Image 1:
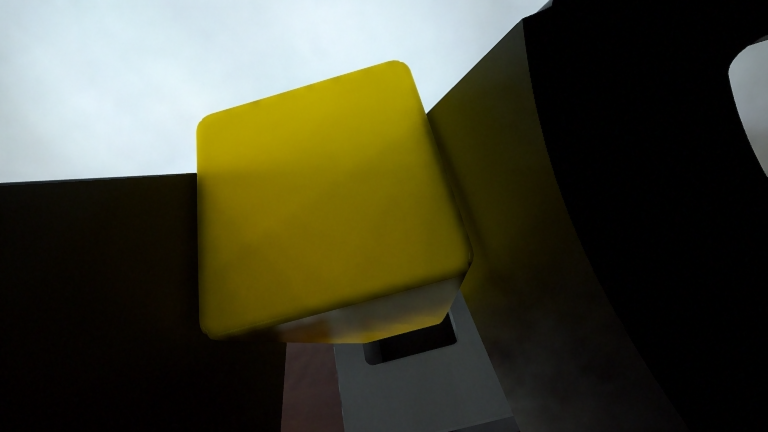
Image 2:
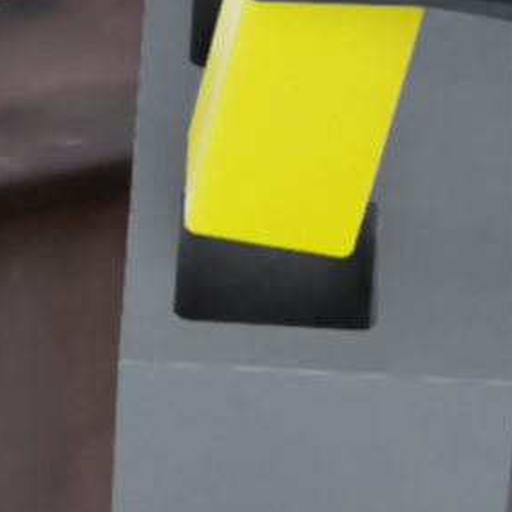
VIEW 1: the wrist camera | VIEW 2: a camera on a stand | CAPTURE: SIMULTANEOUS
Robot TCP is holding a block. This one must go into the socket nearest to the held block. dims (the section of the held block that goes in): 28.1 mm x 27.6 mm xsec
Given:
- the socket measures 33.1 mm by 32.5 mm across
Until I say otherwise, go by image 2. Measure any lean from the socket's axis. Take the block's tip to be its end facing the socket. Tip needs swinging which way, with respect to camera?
Away from the camera.
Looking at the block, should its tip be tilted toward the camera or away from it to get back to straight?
away
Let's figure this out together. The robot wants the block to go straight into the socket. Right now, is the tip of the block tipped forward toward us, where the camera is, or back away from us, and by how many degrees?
Forward toward us, 3 degrees.
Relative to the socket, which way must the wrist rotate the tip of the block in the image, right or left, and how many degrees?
Right, 8 degrees
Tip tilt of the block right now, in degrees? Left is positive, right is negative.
+8°
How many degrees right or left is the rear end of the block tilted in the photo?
8° right.
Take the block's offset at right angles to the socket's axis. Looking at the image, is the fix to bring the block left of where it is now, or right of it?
The fix is to bring it right.
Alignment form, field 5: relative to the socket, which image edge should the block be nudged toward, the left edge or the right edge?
Right edge
